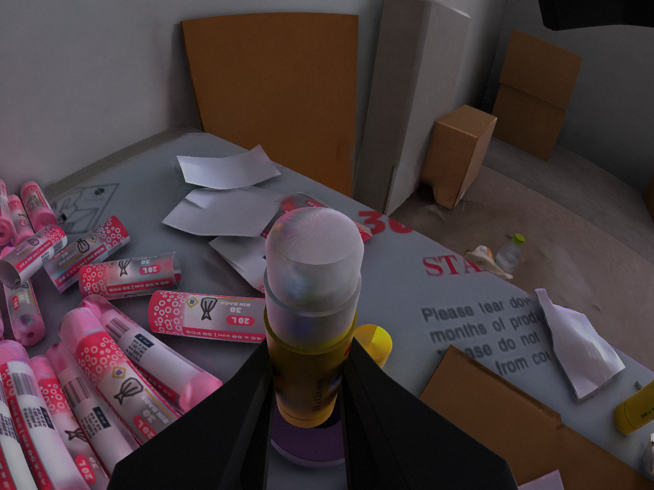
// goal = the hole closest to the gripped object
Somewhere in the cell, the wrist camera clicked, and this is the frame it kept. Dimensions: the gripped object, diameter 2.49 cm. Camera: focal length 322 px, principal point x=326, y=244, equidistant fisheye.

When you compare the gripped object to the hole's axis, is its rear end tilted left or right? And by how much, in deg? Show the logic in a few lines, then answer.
Leading end at x=305, y=401
50 mm back along its center line: x=308, y=346
If it were straight, that would be at x=310, y=348
The difference has a component of 2.1 px left
At about 3.29 px/mm, that's 2.1 / 3.29 = 0.6 mm
Its rear end leans asin(0.6 / 50) = 1° that way, so its leading end points right
Answer: Left, 1 degree

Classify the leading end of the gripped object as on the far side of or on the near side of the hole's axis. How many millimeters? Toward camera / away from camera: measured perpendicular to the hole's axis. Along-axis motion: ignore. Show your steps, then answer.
Leading end at x=305, y=401, hole at x=320, y=403
Gap along the axis ≈ 24.7 mm
Pushed straight in, it lands at x=304, y=417
Its miss has a component of 15.5 px to the near side
Scale that way ≈ 1.8 px/mm
Offset = 15.5 / 1.8 = 8.6 mm
Answer: Near side, 8.6 mm

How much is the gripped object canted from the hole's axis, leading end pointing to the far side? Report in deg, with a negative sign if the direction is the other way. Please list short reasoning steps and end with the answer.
Leading end at x=305, y=401
50 mm back along its center line: x=308, y=346
If it were straight, that would be at x=310, y=348
The difference has a component of 1.9 px to the far side
At about 2.83 px/mm, that's 1.9 / 2.83 = 0.7 mm
Its rear end leans asin(0.7 / 50) = 1° that way, so its leading end points to the near side
Answer: -1

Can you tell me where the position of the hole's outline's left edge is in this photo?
x=294, y=399

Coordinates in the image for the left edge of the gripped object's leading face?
x=277, y=397

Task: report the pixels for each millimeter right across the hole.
2.0

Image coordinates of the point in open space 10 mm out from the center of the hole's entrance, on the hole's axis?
x=321, y=397

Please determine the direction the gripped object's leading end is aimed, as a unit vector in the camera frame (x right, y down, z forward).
[-0.07, 0.74, 0.67]

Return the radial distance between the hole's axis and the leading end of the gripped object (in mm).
11.0 mm
